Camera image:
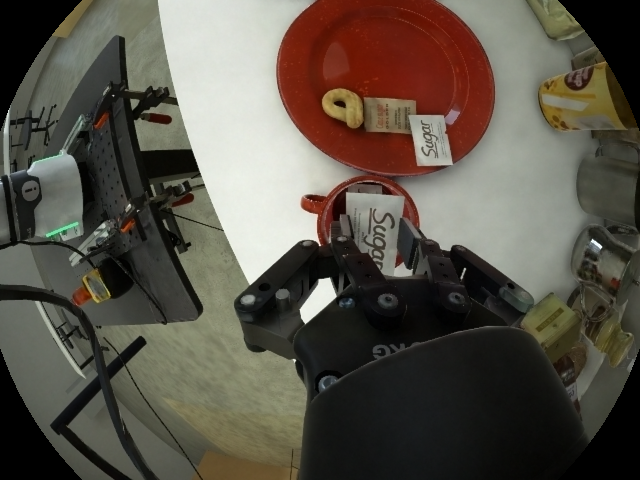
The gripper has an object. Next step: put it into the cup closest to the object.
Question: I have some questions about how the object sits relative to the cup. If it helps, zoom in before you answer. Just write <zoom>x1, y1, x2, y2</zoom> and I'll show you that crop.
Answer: <zoom>290, 140, 450, 300</zoom>
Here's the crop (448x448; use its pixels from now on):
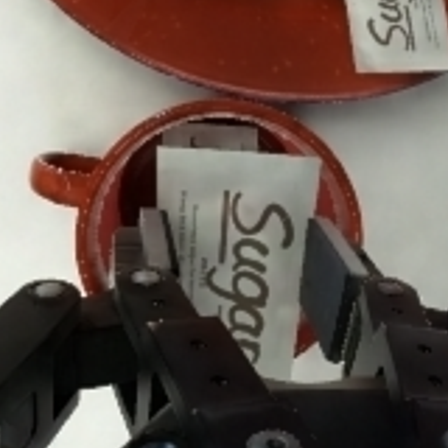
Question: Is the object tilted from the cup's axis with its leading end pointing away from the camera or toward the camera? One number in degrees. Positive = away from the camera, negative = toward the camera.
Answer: 1.2
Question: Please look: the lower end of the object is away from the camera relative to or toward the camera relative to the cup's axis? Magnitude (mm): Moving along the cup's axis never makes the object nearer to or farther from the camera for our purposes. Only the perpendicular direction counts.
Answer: toward, 1.8 mm
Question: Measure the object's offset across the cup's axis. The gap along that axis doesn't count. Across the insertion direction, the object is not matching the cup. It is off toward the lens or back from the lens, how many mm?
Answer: Toward the lens, 1.8 mm.
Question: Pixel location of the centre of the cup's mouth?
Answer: [220, 248]
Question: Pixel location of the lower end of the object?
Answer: [227, 275]
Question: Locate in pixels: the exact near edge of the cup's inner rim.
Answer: [194, 113]
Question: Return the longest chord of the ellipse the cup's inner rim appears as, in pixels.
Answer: 267 px
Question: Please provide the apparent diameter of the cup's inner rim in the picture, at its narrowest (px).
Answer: 259 px
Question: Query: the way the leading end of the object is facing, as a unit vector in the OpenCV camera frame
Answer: [0.12, -0.28, 0.95]
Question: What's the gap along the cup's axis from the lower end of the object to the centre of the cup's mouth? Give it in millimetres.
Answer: Hard to tell at this size: about 25 to 46 mm. A closer look would help.
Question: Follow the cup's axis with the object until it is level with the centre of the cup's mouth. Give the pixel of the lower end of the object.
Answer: [221, 242]
